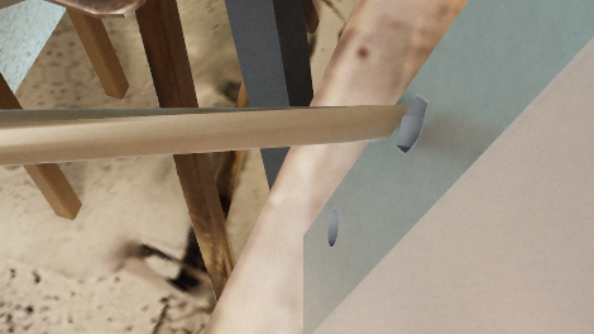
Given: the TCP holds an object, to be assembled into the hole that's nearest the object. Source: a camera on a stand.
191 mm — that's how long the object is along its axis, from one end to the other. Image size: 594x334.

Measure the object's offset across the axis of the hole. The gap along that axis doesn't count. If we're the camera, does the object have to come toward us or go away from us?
away from us
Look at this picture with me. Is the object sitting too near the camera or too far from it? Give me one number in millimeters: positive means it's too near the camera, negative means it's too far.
+2 mm
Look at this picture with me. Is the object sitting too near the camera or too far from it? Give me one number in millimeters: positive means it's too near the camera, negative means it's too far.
+2 mm
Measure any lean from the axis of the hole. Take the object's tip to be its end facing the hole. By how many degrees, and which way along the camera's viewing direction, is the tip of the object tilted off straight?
3° away from the camera
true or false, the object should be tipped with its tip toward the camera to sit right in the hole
true
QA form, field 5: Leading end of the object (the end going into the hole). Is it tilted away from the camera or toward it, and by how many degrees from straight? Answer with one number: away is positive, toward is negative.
3°
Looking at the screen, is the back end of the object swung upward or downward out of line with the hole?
downward
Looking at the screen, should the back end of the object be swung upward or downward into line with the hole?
upward
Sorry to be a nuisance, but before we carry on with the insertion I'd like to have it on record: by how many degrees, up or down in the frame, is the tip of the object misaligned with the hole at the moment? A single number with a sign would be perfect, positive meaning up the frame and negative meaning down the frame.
+9°
